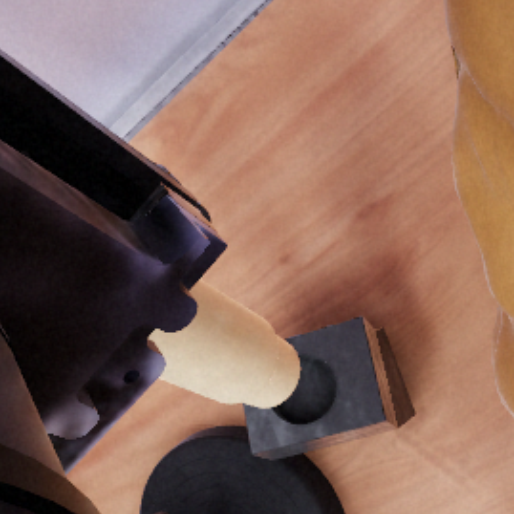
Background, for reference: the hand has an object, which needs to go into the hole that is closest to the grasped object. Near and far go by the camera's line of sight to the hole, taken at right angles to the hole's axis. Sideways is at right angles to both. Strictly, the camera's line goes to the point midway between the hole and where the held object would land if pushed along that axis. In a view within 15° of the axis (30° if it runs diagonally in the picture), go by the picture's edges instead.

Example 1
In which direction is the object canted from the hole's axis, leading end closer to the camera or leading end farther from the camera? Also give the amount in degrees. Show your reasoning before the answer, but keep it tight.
Leading end at (270, 374)
30 mm back along its center line: (222, 350)
If it were straight, that would be at (240, 357)
The difference has a component of 19.4 px farther from the camera
At about 2.85 px/mm, that's 19.4 / 2.85 = 6.8 mm
Its tail end leans asin(6.8 / 30) = 13° that way, so its leading end points closer to the camera
=> Closer, 13°
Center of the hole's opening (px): (301, 389)
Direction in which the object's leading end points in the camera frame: [0.61, 0.45, 0.66]
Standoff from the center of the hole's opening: 31.9 mm
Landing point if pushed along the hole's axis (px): (296, 388)
